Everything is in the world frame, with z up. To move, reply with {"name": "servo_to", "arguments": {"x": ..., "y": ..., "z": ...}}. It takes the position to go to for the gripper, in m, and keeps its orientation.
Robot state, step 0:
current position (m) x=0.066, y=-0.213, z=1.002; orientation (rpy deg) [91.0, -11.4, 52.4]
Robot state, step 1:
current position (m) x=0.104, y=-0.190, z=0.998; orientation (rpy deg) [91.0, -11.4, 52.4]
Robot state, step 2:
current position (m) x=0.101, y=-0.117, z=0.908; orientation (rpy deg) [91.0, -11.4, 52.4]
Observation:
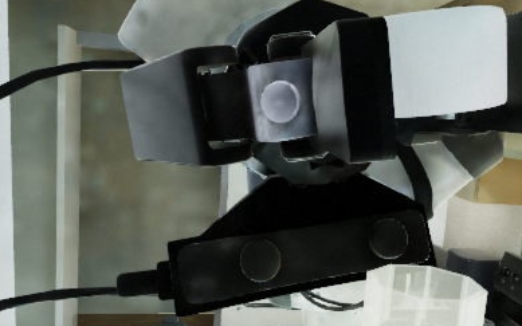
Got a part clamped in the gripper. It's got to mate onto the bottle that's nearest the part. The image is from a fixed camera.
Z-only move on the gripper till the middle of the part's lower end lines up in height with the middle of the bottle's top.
{"name": "servo_to", "arguments": {"x": 0.101, "y": -0.117, "z": 0.872}}
